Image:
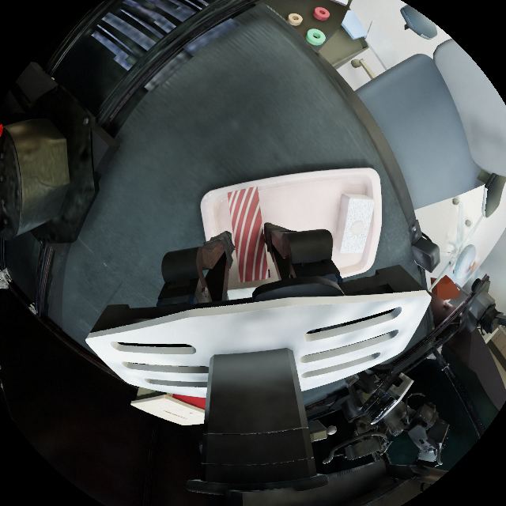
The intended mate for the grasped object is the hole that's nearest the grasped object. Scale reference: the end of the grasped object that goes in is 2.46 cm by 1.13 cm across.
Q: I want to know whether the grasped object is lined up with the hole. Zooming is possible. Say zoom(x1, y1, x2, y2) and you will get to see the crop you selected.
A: zoom(150, 150, 320, 320)
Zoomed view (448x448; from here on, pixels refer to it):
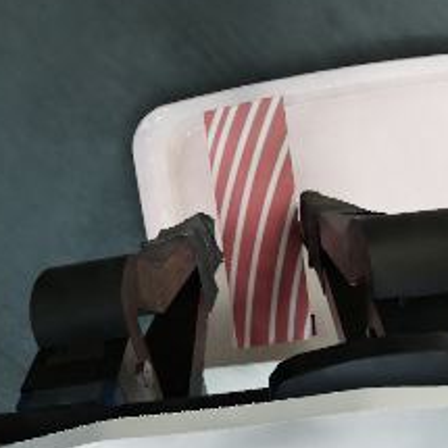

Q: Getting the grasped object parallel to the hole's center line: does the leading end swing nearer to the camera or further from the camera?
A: Further

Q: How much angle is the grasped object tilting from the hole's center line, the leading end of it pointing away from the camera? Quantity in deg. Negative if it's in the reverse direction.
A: -17

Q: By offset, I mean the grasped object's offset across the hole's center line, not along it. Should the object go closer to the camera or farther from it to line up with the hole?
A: Farther

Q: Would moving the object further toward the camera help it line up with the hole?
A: No

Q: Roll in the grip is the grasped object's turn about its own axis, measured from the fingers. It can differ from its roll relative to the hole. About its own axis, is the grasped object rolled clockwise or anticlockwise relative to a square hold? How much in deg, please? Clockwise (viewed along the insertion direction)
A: 1 degree anticlockwise

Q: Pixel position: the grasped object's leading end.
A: [275, 338]

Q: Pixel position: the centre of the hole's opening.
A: [279, 328]

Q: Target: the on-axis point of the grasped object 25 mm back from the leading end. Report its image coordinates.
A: [264, 264]

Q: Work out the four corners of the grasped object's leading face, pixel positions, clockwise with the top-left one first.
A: [239, 338], [310, 328], [313, 338], [238, 349]

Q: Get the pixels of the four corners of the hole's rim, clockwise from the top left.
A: [241, 322], [314, 313], [318, 335], [241, 344]

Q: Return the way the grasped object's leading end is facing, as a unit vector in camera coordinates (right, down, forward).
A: [0.14, 0.97, 0.20]

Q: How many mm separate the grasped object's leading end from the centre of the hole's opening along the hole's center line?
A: 6 mm

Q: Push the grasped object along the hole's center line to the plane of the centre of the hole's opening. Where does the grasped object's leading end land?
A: [277, 353]

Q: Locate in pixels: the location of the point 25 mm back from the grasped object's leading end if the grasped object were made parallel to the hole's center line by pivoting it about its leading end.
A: [266, 272]
